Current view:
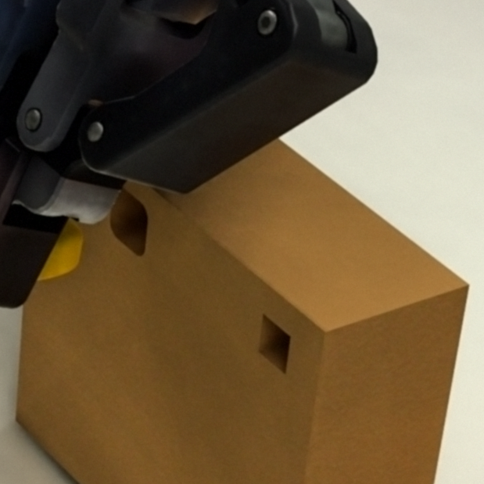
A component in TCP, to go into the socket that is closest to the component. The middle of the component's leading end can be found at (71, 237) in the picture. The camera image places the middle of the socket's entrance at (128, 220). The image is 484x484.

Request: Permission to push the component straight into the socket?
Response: Not yet. Twist the component 6.1 degrees anticlockwise, as seen from its back end. Then slide it straight in.
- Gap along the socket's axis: 15 mm
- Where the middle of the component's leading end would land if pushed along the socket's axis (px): (128, 221)
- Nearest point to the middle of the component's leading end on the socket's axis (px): (71, 236)
